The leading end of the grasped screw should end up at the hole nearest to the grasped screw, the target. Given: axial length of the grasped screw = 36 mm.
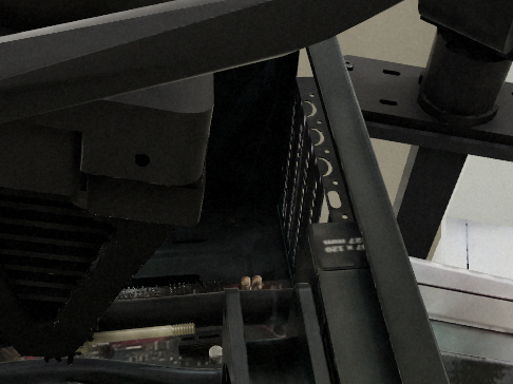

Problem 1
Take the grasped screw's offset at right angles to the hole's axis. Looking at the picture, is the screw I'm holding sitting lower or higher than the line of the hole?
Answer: lower

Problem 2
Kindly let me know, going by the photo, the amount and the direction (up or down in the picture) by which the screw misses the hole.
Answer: Down, 2.9 mm
